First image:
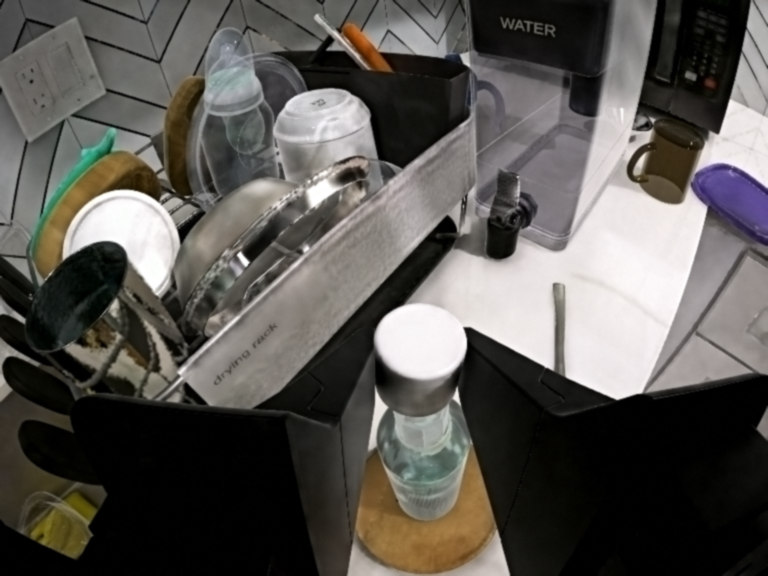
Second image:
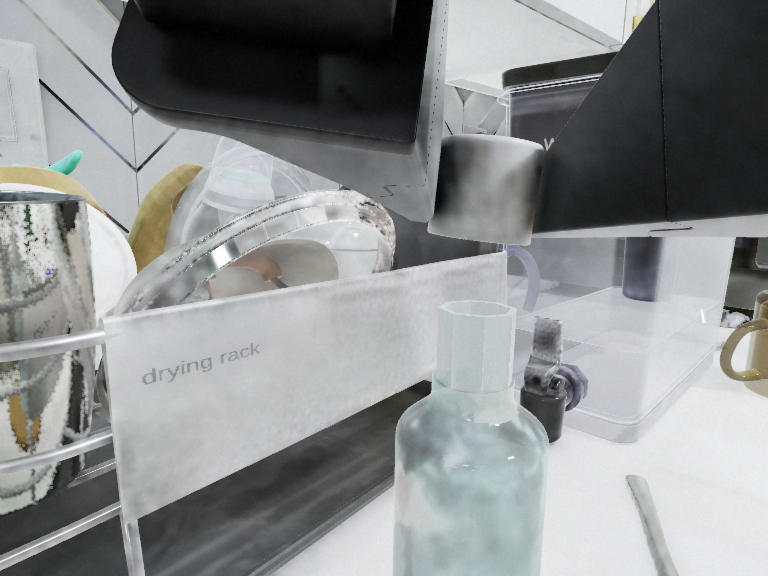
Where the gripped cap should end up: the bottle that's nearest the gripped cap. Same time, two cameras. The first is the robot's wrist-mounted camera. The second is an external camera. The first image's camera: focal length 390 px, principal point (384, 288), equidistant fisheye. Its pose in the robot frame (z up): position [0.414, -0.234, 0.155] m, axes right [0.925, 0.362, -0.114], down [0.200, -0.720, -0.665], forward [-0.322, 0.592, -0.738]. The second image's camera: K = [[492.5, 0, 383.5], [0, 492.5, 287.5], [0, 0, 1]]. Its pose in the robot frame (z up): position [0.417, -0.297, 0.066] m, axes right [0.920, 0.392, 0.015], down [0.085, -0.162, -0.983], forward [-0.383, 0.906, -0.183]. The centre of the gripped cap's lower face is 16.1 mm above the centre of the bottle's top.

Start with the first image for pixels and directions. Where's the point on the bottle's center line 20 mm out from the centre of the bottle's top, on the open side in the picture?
(418, 374)
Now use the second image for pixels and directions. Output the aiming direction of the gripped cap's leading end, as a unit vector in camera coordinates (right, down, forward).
[-0.12, 0.98, 0.17]
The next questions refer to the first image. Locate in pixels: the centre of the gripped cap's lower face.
(416, 380)
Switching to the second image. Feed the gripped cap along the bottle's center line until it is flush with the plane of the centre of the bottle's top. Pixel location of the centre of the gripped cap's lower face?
(474, 307)
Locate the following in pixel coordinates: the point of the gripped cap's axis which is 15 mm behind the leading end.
(487, 170)
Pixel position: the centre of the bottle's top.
(477, 308)
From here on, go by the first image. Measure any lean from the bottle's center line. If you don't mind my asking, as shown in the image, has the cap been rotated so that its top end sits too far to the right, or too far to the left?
Its top end sits 6° too far to the right.
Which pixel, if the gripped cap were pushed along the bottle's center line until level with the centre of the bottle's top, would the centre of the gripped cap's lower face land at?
(418, 404)
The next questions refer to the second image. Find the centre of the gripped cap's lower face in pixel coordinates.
(477, 238)
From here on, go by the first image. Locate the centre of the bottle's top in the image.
(420, 404)
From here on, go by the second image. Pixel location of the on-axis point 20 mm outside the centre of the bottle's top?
(482, 221)
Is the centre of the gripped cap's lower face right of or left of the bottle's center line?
left
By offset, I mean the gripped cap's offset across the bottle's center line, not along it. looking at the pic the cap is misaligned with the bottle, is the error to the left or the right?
to the left
